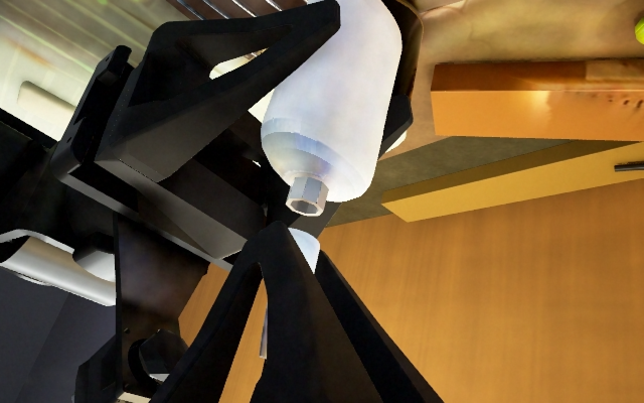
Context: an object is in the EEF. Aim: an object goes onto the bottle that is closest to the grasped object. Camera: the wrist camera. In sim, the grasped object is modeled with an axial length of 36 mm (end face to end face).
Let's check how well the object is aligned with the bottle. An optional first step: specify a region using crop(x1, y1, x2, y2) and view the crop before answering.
crop(180, 150, 410, 380)
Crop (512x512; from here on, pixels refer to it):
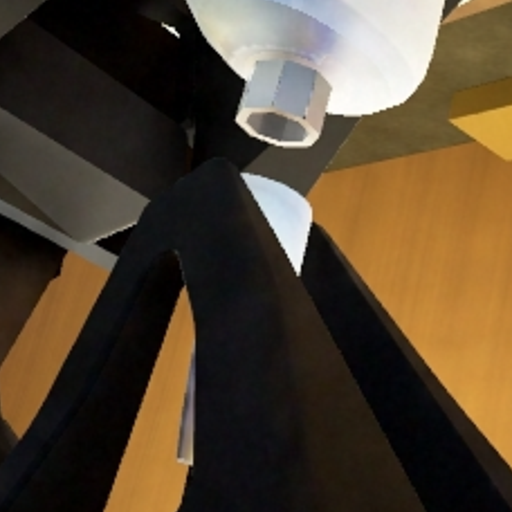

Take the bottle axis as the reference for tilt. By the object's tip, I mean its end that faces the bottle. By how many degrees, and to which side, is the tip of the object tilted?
2° to the left

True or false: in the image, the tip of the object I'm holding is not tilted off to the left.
False

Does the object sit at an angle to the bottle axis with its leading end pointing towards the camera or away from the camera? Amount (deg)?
7° away

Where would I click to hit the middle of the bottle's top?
x=276, y=128

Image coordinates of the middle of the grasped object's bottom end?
x=253, y=203

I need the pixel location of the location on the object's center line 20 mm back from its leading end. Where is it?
x=217, y=340

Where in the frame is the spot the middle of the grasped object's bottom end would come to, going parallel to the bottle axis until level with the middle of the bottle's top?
x=275, y=129

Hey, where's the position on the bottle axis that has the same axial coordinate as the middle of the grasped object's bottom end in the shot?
x=254, y=202
